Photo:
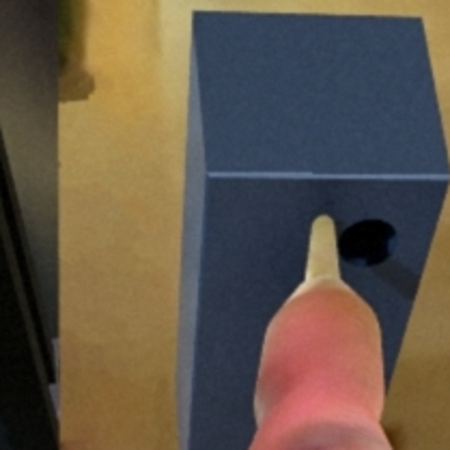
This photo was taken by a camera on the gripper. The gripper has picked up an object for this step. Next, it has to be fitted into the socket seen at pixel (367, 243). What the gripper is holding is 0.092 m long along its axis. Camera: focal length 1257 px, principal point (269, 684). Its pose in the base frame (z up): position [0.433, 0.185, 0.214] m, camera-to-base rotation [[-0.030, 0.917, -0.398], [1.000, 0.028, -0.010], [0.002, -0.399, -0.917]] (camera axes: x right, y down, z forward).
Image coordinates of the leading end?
(322, 227)
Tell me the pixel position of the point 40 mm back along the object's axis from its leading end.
(327, 416)
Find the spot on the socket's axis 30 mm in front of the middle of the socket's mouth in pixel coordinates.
(393, 417)
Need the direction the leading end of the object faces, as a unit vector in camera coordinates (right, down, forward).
[0.01, -0.79, 0.62]
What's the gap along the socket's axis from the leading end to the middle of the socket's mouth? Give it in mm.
2 mm
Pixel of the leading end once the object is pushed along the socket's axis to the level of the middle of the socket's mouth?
(321, 218)
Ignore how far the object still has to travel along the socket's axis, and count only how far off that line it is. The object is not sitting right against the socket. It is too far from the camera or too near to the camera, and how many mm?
Too near to the camera, by 7 mm.
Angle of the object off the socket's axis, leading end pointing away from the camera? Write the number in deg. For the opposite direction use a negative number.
15
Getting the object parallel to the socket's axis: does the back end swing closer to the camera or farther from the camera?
Farther
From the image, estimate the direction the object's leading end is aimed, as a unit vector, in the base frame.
[-0.97, -0.02, -0.25]
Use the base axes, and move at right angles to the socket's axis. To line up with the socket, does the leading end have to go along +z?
No
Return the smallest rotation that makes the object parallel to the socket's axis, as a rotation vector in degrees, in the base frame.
[-2, 14, 5]
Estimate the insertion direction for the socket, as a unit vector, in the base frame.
[-0.99, -0.11, 0.00]
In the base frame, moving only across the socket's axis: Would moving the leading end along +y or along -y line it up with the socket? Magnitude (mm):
+y, 7 mm
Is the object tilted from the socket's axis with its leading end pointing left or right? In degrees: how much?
Right, 3°
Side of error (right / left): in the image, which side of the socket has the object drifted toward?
Left
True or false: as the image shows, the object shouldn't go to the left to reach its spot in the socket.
True
